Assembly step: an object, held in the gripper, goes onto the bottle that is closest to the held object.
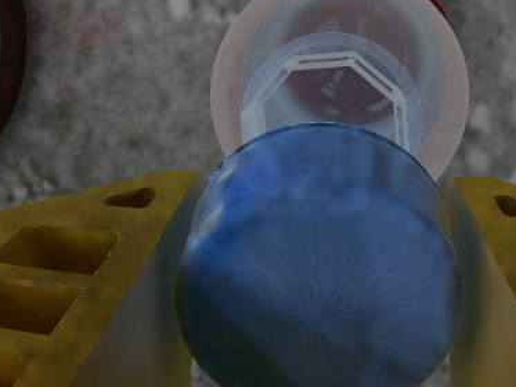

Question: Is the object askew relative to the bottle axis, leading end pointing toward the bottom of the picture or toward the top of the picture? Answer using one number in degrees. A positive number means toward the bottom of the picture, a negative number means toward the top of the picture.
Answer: -9.8
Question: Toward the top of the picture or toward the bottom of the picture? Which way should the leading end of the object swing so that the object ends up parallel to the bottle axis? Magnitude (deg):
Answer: 9.8 deg down
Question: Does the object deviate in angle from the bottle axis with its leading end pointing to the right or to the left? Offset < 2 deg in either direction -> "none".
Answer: left
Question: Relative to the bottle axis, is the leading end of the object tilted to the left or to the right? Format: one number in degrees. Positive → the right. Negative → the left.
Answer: -2.8
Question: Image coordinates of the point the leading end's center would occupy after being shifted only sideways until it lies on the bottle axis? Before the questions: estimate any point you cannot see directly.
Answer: (316, 166)
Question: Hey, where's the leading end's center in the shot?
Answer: (320, 238)
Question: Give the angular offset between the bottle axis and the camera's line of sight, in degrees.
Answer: 10.3
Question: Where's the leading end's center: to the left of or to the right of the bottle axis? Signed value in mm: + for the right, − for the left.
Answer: 1
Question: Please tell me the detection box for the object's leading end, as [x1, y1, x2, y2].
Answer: [195, 119, 447, 340]
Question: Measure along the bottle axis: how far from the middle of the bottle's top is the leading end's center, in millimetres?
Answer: Unclear from nearly end-on: about 9 to 21 mm. A look from the side would help.
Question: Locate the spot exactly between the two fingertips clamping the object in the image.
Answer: (321, 203)
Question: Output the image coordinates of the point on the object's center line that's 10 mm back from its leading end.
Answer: (319, 276)
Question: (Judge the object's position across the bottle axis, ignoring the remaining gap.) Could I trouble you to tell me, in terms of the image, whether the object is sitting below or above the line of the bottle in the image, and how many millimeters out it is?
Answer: Below, 9 mm
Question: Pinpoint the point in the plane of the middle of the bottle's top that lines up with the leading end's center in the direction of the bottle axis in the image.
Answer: (328, 203)
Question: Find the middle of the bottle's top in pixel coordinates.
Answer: (324, 142)
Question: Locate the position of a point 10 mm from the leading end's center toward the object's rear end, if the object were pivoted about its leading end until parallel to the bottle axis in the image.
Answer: (315, 263)
